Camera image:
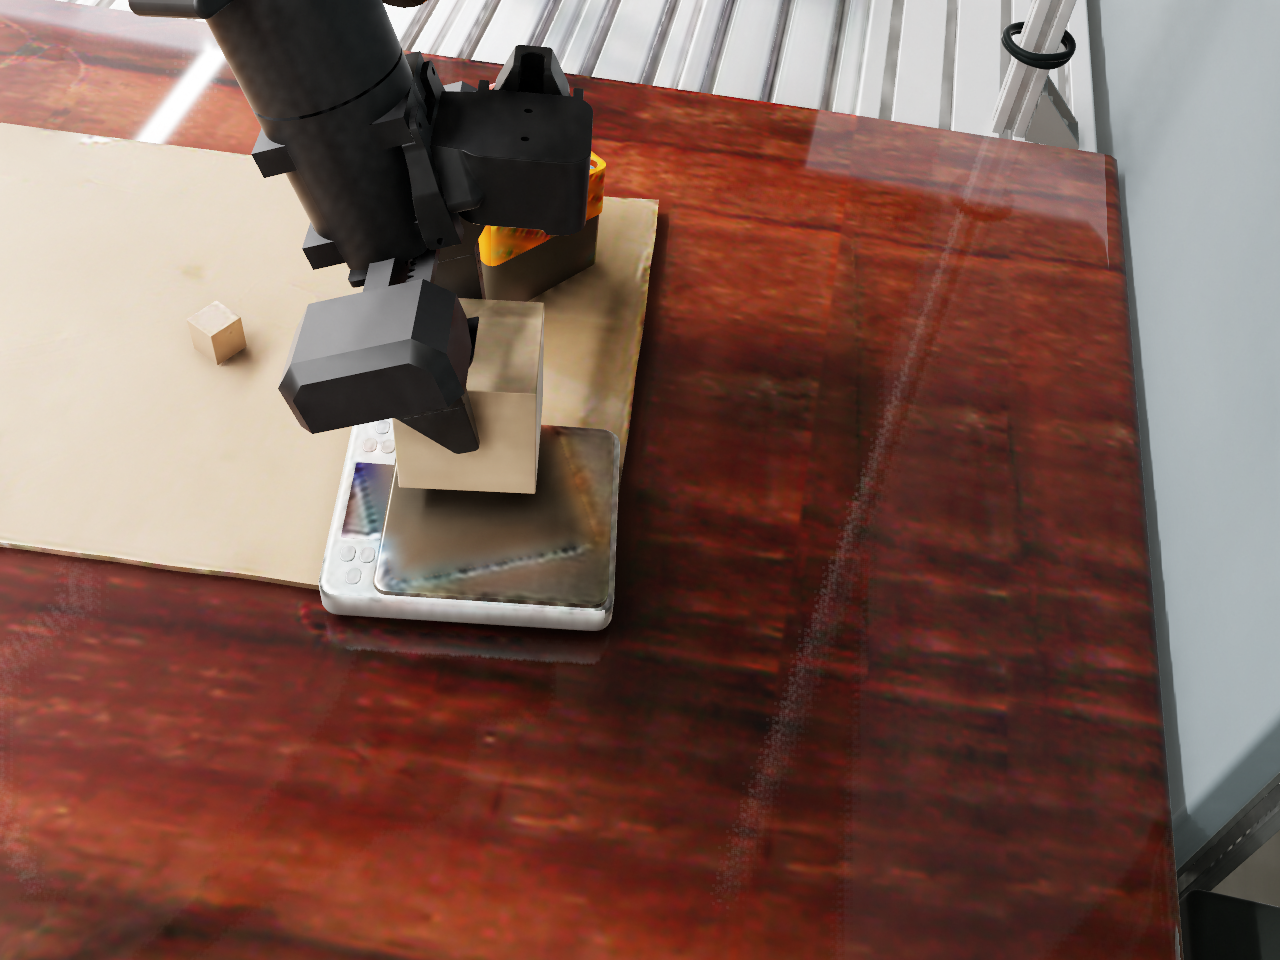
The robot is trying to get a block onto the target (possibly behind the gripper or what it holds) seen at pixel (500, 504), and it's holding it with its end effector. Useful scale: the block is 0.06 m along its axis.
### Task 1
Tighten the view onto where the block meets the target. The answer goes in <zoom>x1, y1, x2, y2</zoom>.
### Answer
<zoom>240, 250, 730, 740</zoom>
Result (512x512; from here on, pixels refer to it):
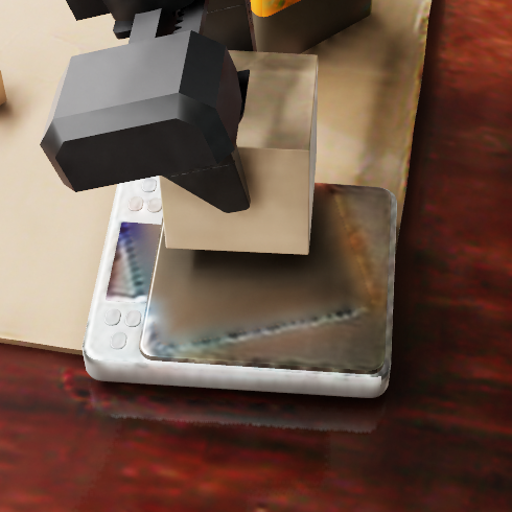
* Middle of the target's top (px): (272, 265)
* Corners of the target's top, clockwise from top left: (170, 170), (392, 186), (385, 371), (135, 355)
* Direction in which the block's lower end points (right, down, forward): [-0.07, 0.69, 0.72]
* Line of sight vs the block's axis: 45.2°
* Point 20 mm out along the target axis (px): (272, 235)
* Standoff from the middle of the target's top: 10.5 mm
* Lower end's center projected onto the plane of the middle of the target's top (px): (244, 217)
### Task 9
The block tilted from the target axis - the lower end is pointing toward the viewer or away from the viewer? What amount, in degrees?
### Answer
Toward, 4.3°
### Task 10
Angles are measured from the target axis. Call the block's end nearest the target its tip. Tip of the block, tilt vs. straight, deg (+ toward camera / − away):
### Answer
4.3°
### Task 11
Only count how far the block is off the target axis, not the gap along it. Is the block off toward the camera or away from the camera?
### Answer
away from the camera
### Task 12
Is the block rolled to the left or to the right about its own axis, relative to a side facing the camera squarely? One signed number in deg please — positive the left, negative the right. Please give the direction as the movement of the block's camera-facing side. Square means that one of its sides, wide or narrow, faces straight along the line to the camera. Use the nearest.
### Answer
6.8
